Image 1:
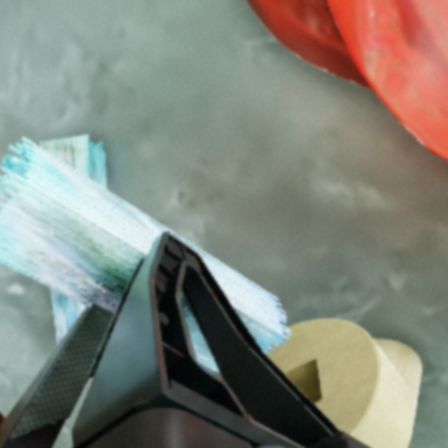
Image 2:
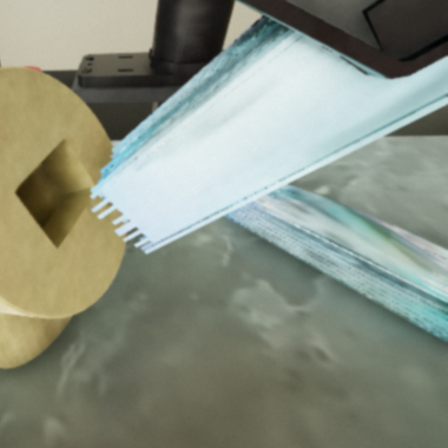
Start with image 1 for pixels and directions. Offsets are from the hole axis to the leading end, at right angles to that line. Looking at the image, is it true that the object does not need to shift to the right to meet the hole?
Yes
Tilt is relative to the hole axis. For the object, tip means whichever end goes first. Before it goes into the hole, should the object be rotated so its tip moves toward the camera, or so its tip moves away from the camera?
It should be rotated so its tip moves toward the camera.
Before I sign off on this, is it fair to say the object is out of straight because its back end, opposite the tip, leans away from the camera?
No
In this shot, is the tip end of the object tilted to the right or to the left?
It's tilted to the right.
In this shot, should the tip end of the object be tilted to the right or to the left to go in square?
It should be tilted to the left.
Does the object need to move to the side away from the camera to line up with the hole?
No
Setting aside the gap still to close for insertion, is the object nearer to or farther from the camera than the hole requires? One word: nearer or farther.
farther
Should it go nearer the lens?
Yes
